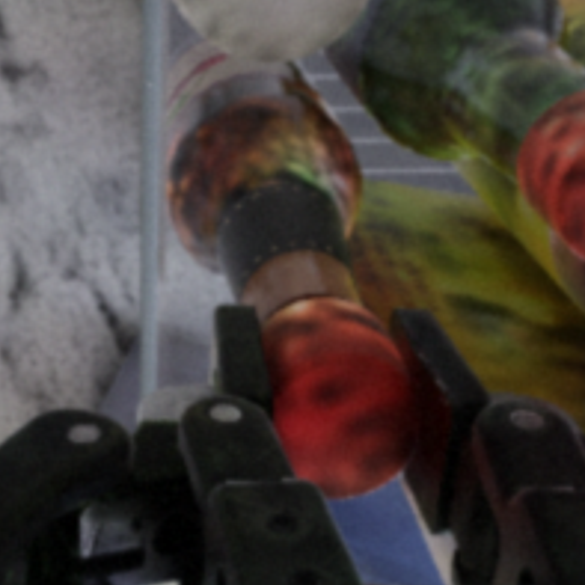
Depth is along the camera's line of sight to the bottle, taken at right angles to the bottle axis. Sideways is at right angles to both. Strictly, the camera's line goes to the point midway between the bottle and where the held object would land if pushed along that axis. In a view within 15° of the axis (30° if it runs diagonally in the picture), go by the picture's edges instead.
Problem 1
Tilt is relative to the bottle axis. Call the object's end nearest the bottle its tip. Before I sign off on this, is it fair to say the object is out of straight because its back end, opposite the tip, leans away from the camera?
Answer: No
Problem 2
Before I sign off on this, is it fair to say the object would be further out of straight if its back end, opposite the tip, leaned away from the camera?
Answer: No
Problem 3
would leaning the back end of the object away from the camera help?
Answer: yes
